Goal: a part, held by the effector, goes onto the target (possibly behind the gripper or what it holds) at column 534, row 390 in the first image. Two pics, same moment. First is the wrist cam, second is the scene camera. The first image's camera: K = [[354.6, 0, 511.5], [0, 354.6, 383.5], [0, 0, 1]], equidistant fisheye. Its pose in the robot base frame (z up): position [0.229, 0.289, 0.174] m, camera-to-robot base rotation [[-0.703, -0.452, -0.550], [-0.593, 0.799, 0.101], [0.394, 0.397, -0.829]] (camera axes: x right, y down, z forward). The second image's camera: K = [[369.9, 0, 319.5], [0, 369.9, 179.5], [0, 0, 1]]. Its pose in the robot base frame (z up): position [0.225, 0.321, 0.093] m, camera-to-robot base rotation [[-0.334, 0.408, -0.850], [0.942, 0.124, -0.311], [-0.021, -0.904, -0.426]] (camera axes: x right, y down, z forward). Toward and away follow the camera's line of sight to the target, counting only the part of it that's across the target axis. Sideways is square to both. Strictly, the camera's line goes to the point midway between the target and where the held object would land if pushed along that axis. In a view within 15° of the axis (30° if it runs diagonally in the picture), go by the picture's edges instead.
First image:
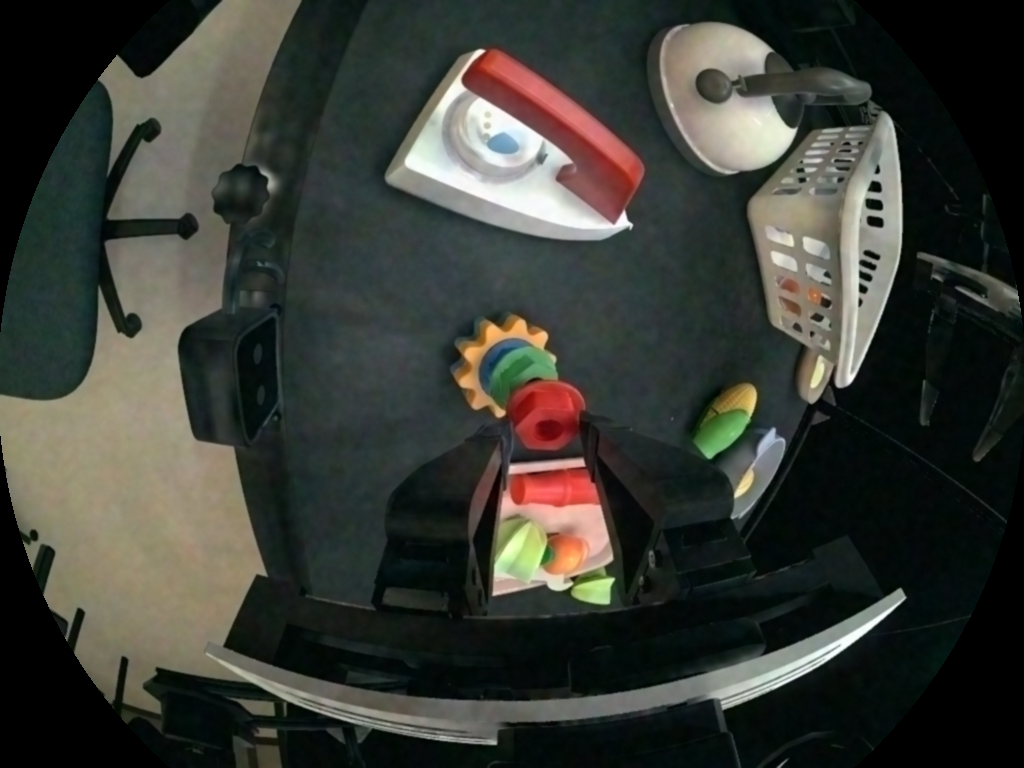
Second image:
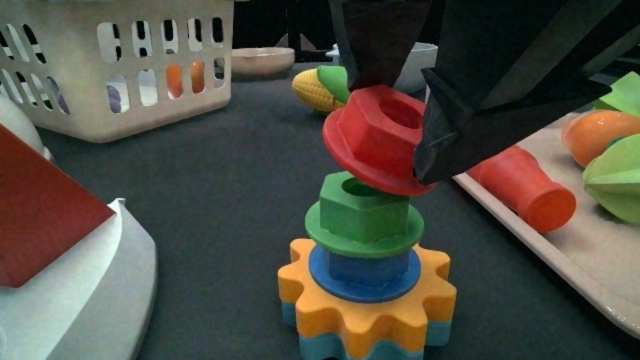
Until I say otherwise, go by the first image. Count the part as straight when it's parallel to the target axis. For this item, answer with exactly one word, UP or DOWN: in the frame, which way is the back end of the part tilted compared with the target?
DOWN

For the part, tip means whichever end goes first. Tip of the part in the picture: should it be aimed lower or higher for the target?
lower

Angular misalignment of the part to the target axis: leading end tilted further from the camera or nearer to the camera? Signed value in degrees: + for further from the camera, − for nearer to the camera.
+5.0

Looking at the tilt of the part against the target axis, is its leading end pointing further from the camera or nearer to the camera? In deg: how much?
5.0 degrees further

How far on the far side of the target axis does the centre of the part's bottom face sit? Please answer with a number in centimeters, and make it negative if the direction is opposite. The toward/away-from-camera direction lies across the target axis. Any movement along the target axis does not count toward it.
+0.39

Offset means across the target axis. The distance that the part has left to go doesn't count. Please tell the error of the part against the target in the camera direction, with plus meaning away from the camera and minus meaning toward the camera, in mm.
+3.9 mm
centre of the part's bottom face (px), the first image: (545,409)
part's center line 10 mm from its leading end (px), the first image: (546,426)
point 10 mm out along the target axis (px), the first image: (545,400)
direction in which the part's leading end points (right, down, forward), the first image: [-0.01, -0.63, 0.78]
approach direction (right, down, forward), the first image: [-0.39, -0.40, 0.83]
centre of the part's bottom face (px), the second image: (380,150)
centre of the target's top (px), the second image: (364,185)
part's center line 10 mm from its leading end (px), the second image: (397,121)
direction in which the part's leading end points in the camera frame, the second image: [-0.33, 0.70, 0.63]
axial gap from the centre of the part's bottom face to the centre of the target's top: 0.97 cm
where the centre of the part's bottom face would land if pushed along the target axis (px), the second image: (379,182)
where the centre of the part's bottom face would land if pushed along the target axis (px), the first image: (535,400)

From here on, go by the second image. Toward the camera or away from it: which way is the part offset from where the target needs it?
Away

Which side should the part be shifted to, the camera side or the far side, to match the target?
The camera side, 2.8 mm.
